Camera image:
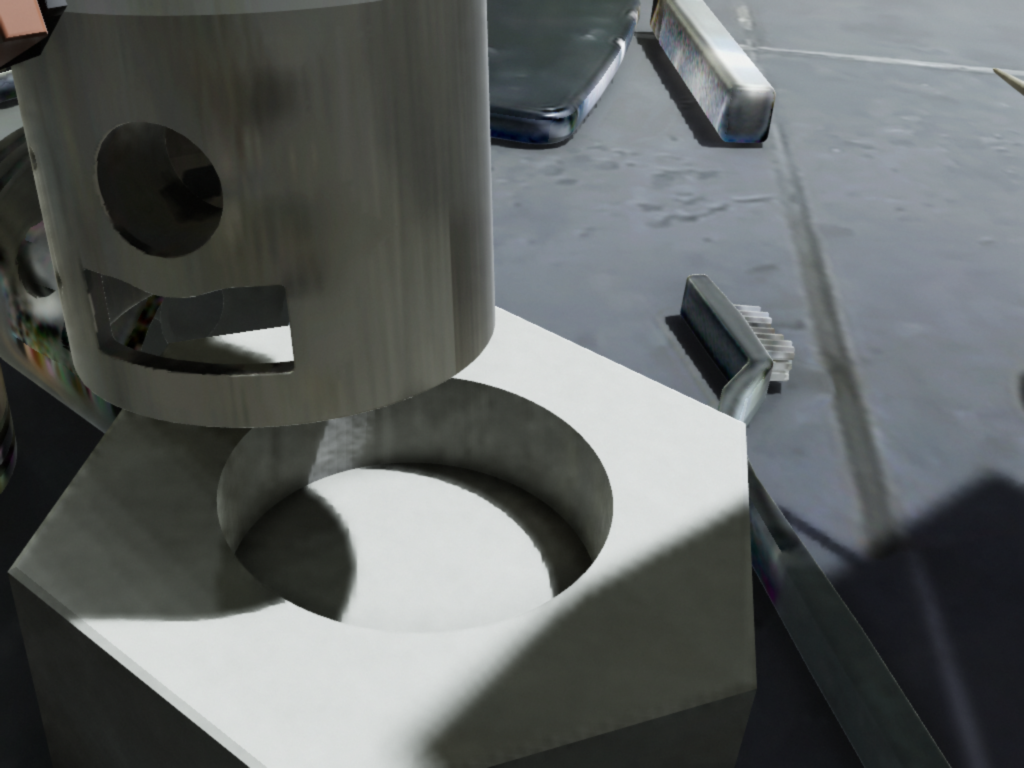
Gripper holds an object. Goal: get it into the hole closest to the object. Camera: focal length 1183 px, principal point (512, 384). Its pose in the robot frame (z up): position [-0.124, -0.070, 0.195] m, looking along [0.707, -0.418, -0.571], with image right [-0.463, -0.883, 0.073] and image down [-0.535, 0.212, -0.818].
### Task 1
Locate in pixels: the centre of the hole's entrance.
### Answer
(418, 486)
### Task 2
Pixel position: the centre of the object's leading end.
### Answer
(289, 327)
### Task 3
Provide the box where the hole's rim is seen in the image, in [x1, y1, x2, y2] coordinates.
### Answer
[217, 374, 613, 632]
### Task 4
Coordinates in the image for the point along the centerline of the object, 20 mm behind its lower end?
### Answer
(273, 187)
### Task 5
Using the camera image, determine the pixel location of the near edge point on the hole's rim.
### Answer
(428, 632)
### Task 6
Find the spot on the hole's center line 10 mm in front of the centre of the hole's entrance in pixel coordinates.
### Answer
(420, 432)
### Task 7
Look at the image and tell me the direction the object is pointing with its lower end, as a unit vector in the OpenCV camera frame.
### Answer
[0.02, 0.89, 0.46]
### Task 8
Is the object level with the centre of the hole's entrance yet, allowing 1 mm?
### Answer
no
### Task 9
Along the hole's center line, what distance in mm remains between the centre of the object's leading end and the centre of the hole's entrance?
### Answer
24.2 mm
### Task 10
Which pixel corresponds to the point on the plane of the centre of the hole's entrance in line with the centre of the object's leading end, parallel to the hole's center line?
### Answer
(295, 463)
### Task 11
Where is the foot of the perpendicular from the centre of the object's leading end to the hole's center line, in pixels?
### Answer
(423, 350)
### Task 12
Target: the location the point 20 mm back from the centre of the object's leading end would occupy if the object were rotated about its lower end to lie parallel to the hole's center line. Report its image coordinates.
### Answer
(284, 196)
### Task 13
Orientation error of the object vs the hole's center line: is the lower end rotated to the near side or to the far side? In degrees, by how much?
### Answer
8 degrees to the near side
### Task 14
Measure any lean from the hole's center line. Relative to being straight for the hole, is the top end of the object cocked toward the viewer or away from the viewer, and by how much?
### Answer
Away from the viewer, 8°
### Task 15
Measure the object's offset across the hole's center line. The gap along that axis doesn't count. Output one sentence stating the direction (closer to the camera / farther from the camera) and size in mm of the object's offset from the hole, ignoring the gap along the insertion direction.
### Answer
The object is 5.7 mm farther from the camera.
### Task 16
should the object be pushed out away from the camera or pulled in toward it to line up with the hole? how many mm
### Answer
pulled in toward the camera, 5.7 mm
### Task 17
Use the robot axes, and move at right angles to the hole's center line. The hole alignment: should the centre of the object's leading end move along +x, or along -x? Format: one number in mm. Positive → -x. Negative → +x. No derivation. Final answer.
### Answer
11.9
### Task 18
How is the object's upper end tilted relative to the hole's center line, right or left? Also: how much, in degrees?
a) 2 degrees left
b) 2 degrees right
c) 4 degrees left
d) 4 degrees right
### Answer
c
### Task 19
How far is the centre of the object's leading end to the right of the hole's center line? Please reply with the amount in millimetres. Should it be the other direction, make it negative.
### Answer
-18.2
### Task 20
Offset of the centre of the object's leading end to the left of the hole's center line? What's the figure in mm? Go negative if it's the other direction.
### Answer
18.2
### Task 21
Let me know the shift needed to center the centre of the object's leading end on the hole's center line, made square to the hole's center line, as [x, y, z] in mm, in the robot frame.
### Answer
[-11.9, -14.9, 0.0]
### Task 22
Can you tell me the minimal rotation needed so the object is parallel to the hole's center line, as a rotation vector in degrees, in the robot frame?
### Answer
[1, -9, 0]
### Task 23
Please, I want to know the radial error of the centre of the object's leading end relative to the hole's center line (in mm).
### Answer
19.1
